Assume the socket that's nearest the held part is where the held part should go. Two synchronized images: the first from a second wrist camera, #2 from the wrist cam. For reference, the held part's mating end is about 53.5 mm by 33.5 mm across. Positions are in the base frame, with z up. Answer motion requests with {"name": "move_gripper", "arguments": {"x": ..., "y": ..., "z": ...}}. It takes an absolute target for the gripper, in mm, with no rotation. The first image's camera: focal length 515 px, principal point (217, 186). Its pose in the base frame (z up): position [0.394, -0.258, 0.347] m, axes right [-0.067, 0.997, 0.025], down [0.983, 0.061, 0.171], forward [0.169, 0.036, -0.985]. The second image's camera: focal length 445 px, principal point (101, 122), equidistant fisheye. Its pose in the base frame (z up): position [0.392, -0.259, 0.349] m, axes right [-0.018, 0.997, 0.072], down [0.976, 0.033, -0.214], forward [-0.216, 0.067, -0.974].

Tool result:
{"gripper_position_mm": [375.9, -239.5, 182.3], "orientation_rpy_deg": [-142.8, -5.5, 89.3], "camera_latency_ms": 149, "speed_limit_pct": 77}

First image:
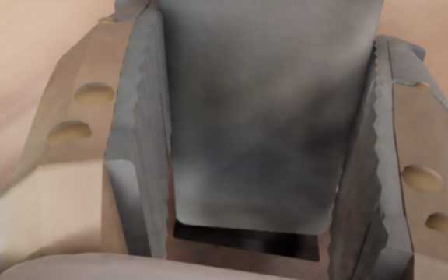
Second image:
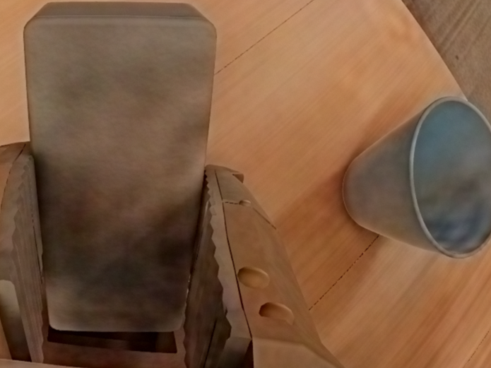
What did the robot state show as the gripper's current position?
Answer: [375.9, -239.5, 182.3]
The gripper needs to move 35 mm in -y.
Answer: {"name": "move_gripper", "arguments": {"x": 375.9, "y": -274.5, "z": 182.3}}
